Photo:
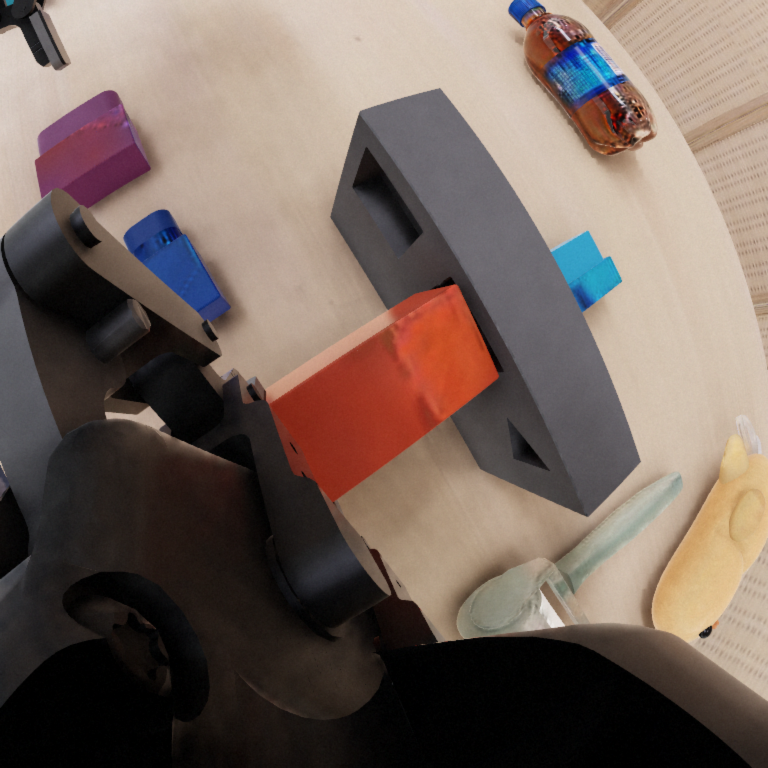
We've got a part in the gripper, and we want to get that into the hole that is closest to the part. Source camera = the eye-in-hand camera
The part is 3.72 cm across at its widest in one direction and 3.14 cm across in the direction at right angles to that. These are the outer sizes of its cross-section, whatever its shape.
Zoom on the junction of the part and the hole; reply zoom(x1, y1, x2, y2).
zoom(240, 230, 590, 580)
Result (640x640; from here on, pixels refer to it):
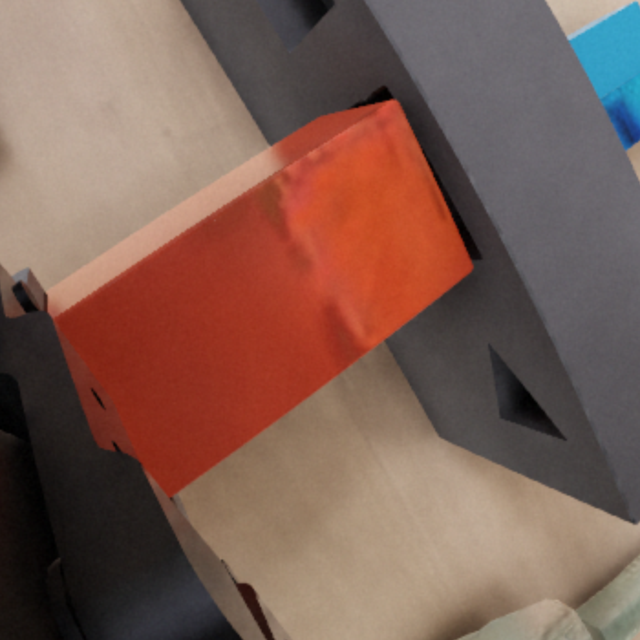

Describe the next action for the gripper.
Swing the part's back end 4° farther from the camera, pivoting on its leading end. Roll it 9° counterclockwise, as seen from its back end. Shift the part 2.6 mm farther from the camera. Then push it straight in.

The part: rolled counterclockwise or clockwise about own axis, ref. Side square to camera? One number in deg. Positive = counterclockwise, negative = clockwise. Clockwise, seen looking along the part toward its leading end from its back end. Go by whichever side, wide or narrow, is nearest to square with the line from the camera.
-17
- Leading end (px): (396, 185)
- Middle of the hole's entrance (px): (401, 183)
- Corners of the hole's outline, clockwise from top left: (329, 119), (385, 84), (484, 260), (412, 262)
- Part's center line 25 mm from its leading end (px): (302, 250)
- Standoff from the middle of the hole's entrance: 2.3 mm
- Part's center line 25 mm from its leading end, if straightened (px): (298, 248)
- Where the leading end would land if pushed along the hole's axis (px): (405, 180)
